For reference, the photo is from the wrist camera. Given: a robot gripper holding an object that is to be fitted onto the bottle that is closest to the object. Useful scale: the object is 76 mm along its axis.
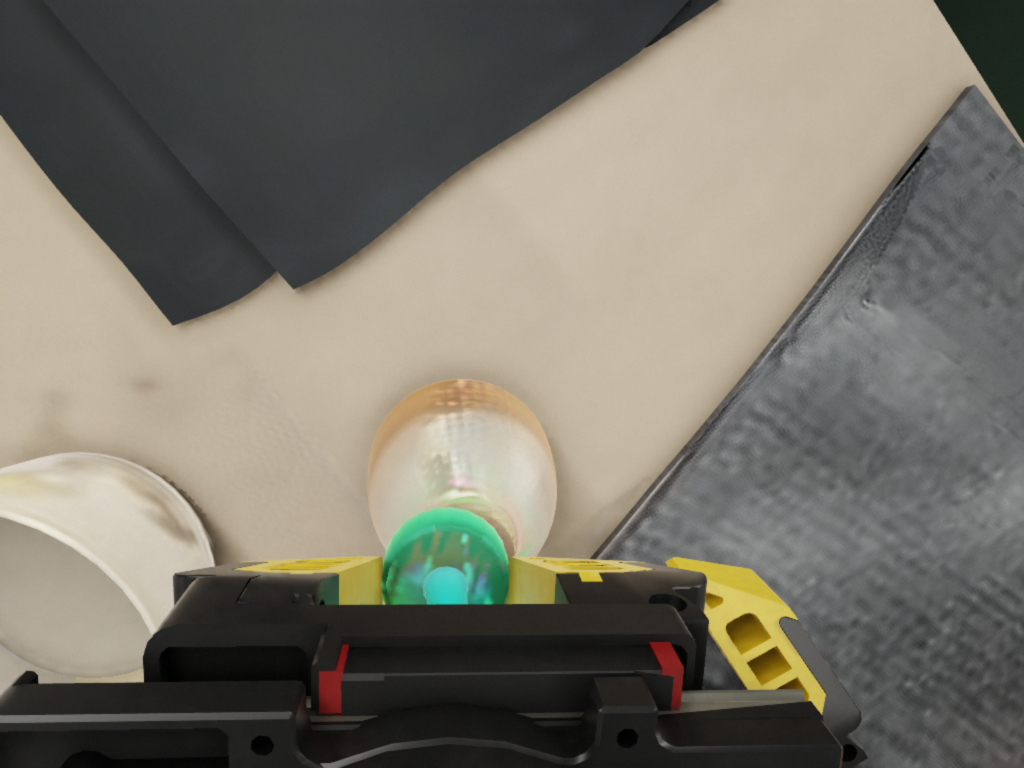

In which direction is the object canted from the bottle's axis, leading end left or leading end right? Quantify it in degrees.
Right, 1 degree
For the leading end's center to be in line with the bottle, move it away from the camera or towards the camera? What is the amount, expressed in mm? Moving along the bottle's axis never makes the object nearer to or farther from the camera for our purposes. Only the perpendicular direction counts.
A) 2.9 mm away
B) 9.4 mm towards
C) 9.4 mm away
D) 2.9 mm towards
A
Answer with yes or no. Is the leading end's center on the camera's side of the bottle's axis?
Yes
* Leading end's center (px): [445, 565]
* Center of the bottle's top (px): [470, 555]
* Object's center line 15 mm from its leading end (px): [445, 591]
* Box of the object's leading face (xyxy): [383, 506, 507, 622]
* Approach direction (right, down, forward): [-0.11, -0.19, 0.98]
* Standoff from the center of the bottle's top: 10.7 mm
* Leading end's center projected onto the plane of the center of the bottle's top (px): [444, 548]
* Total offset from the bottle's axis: 7.4 mm
